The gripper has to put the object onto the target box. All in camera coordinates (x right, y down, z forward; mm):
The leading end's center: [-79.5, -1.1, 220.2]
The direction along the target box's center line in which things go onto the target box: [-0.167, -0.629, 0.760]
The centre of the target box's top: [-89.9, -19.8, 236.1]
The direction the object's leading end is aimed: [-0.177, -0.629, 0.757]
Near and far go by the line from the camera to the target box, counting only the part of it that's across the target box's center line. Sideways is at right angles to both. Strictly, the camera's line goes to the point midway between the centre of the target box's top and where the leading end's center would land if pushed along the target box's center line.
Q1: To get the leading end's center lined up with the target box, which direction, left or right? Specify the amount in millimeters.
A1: Left, 7.3 mm

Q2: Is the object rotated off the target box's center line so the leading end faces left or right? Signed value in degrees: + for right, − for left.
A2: -1

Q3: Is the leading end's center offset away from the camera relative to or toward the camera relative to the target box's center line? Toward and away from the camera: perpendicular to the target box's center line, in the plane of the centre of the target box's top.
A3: Away
